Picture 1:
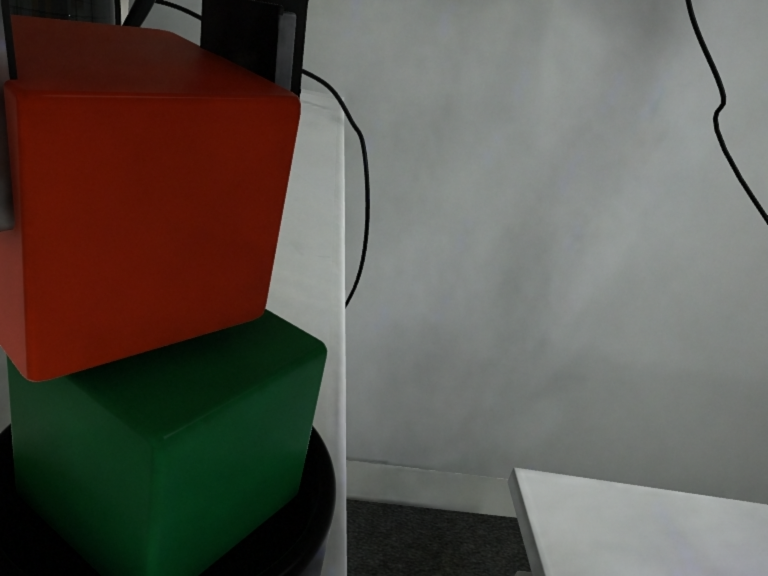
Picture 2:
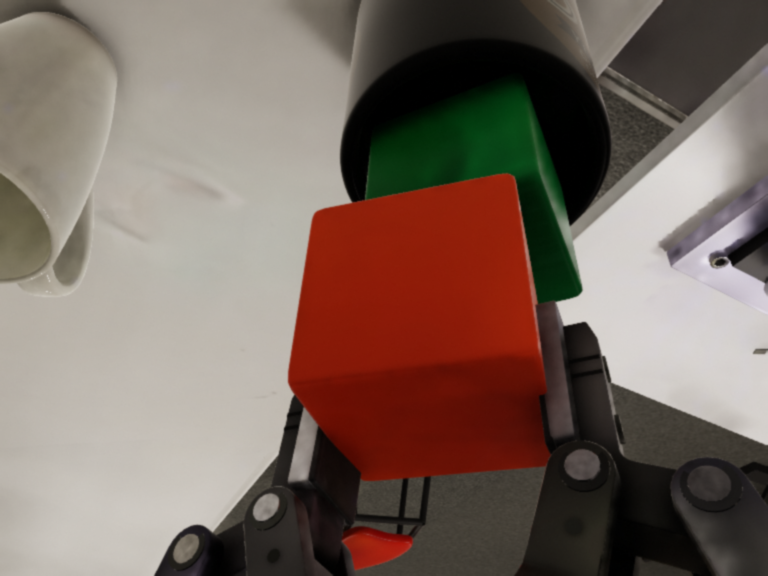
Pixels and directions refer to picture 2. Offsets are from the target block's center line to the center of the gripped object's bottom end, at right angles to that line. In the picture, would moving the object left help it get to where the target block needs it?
No

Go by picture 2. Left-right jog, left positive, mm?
-12.1 mm

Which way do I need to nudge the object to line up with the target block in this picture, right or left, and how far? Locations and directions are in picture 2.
Right, 12.1 mm

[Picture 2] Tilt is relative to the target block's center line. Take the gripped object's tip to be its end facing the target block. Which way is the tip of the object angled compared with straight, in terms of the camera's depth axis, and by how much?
Toward the camera, 2°

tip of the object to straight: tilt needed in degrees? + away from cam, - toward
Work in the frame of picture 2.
+2°

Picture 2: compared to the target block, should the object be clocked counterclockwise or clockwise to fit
counterclockwise

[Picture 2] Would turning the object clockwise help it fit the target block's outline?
No.

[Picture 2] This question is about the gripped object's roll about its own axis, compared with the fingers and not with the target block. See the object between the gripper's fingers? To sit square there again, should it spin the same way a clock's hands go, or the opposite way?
It should spin the opposite way to a clock's hands, by 7°.

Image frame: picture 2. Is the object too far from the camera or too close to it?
Too close to the camera, by 11.1 mm.

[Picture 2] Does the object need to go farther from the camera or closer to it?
Farther from the camera, by 11.1 mm.

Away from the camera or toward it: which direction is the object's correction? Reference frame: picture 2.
Away from the camera.
